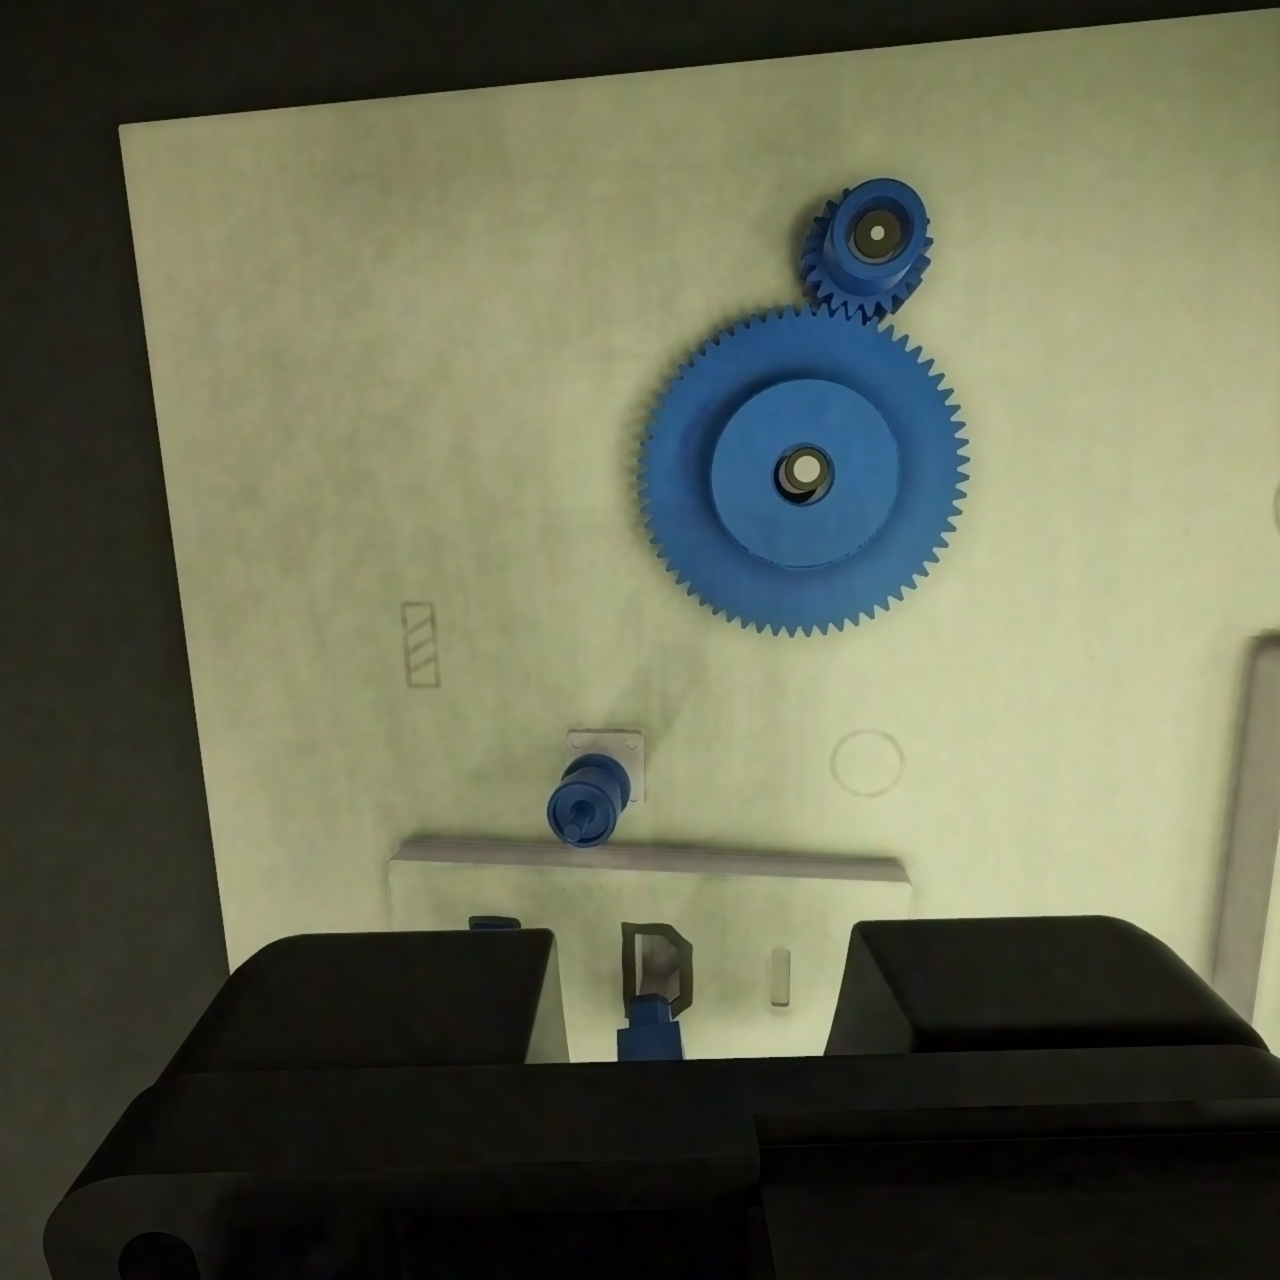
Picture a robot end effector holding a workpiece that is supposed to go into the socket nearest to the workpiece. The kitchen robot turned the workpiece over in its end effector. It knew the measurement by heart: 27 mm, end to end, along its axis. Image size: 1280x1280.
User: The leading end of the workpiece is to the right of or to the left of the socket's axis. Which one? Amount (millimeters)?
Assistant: Right, 1.1 mm

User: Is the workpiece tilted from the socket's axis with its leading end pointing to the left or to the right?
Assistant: Left

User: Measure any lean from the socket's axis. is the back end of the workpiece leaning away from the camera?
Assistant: yes

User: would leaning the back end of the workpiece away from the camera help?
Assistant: no

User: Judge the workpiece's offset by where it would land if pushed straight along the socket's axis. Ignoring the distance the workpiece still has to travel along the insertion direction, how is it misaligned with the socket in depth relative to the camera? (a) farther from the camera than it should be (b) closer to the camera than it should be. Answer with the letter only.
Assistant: a

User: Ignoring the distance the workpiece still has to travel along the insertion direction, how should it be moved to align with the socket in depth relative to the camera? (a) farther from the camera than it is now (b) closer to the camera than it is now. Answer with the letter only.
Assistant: b
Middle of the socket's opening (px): x=657, y=973
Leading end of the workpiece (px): x=654, y=1024
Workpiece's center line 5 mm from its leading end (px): x=655, y=1044
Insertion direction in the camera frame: [0.13, -0.17, 0.98]
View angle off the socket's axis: 35 degrees
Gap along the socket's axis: 9.4 mm
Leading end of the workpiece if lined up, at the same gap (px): x=652, y=1000
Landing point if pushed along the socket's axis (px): x=658, y=995
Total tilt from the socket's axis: 11 degrees
